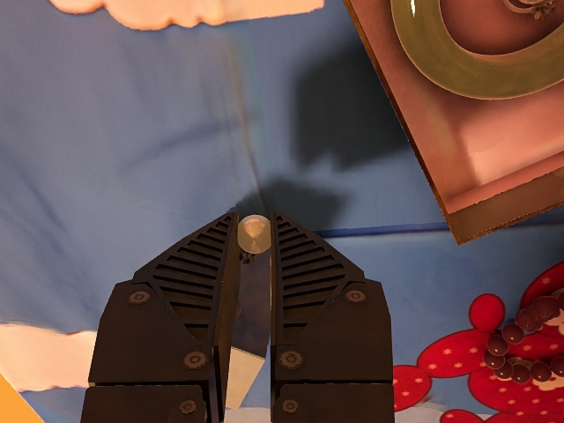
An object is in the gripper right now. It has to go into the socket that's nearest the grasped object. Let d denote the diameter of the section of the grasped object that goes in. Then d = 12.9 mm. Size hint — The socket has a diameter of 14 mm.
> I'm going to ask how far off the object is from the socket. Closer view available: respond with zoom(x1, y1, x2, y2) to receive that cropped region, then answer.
zoom(140, 190, 290, 340)
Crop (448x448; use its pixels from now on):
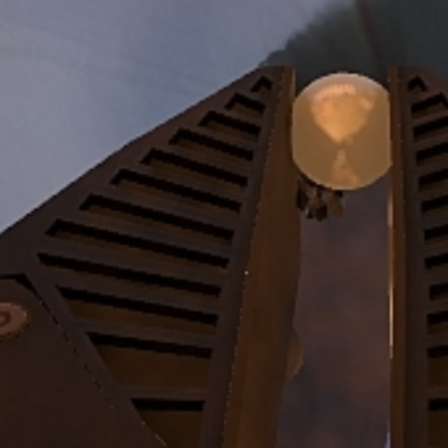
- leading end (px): (308, 217)
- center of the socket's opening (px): (250, 343)
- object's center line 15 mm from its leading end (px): (344, 131)
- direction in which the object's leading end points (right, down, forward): [-0.33, 0.74, 0.59]
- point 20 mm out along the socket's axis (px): (298, 232)
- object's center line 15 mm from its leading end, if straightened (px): (348, 125)
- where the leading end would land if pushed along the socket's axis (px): (262, 323)
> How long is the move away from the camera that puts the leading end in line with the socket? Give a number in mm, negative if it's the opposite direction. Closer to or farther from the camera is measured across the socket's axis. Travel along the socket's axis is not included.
-4
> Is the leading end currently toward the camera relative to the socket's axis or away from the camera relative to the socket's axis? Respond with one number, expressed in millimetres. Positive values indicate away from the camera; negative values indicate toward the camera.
4
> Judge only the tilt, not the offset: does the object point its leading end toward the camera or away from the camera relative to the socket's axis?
away
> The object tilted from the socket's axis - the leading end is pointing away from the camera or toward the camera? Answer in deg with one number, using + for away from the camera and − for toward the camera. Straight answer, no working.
5
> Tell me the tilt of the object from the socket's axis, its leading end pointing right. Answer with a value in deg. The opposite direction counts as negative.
1
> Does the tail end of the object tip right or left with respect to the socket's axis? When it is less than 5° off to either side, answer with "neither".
neither
